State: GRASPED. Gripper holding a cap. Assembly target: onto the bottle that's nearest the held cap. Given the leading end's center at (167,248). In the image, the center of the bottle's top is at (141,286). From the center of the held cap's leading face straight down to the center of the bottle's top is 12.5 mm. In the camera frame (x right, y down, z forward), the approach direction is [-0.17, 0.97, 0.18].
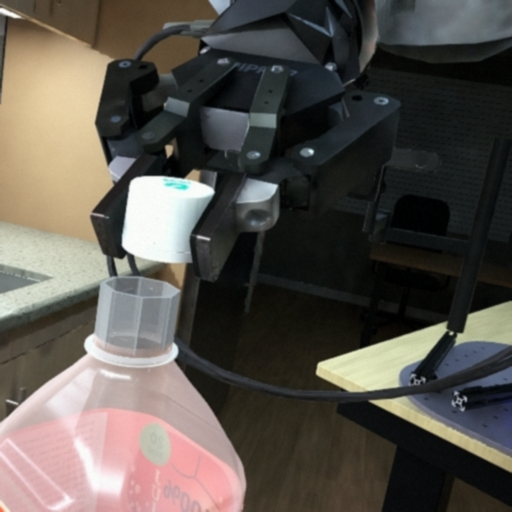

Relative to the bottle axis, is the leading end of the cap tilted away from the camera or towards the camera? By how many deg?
Away, 7°

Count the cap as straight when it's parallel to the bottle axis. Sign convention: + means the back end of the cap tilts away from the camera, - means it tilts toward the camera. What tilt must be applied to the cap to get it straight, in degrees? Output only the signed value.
+7

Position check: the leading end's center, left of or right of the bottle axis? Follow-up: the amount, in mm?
Right, 7 mm

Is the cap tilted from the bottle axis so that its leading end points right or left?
Right

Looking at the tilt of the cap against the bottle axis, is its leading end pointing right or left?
Right

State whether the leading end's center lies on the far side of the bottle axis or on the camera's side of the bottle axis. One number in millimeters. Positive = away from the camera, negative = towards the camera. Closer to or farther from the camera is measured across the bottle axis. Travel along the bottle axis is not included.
+12
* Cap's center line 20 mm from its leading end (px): (173,194)
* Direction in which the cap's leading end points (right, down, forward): [-0.15, 0.94, 0.31]
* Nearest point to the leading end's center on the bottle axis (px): (146,251)
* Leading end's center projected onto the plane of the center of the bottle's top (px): (162,280)
